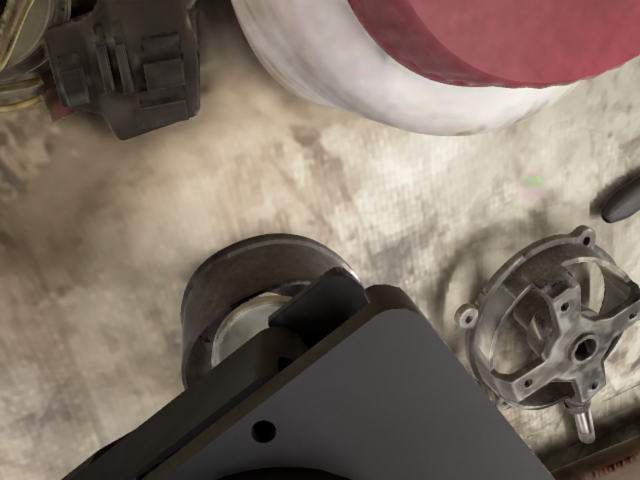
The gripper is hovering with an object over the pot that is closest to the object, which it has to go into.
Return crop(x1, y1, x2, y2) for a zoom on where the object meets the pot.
crop(40, 100, 420, 480)
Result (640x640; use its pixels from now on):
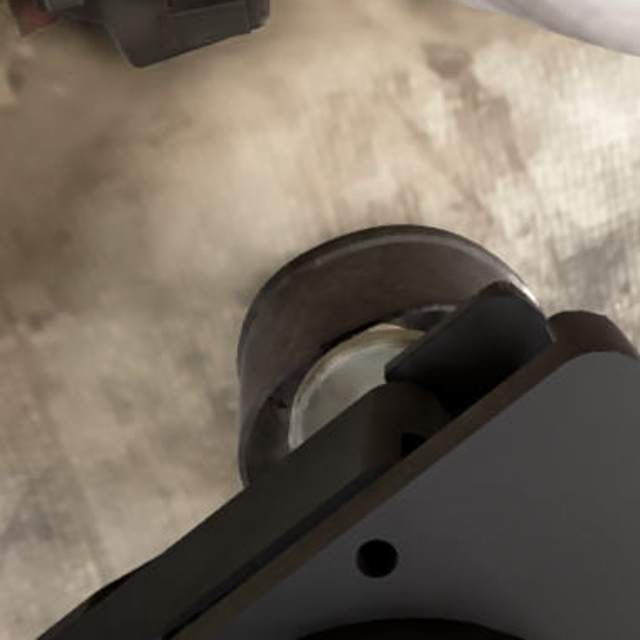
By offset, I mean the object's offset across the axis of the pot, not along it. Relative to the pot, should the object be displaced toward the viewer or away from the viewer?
Away from the viewer
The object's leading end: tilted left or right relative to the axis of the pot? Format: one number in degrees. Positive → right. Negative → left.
9
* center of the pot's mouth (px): (411, 459)
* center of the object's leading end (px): (395, 424)
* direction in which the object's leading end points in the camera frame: [-0.13, -0.32, 0.94]
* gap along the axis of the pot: 4.7 mm
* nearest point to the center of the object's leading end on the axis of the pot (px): (416, 471)
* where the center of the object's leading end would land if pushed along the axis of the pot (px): (390, 413)
